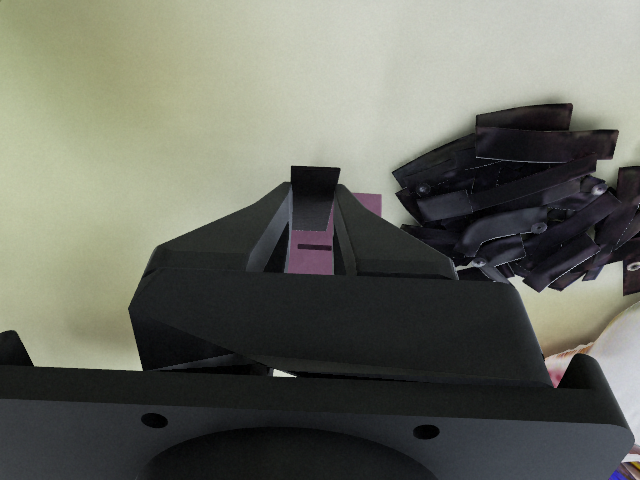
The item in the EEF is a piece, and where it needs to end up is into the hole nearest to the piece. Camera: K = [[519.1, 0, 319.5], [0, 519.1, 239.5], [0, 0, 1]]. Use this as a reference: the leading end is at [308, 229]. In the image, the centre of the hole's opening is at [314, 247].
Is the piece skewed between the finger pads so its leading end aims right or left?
Left
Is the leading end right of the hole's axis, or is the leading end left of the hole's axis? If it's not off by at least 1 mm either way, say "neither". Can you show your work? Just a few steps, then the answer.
Leading end at [308, 229], hole at [314, 247]
Gap along the axis ≈ 30.2 mm
Pushed straight in, it lands at [306, 250]
Its miss has a component of 7.7 px left
Scale that way ≈ 2.17 px/mm
Offset = 7.7 / 2.17 = 3.5 mm
So: Left
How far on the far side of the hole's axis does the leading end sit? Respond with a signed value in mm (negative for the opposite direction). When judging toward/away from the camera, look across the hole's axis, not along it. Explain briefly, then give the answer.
Leading end at [308, 229], hole at [314, 247]
Gap along the axis ≈ 30.2 mm
Pushed straight in, it lands at [306, 250]
Its miss has a component of 3.8 px towards the camera
Scale that way ≈ 2.08 px/mm
Offset = 3.8 / 2.08 = 1.8 mm
So: -1.8
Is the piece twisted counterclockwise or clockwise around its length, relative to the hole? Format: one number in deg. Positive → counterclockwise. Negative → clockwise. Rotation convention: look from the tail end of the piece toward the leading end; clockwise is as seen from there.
1
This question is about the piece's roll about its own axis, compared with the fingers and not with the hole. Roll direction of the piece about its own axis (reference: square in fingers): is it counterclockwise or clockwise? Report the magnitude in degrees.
1° counterclockwise
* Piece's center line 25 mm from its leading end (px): [310, 207]
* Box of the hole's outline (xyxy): [297, 243, 332, 250]
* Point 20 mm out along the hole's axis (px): [316, 233]
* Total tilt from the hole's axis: 1°
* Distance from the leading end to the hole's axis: 4.0 mm
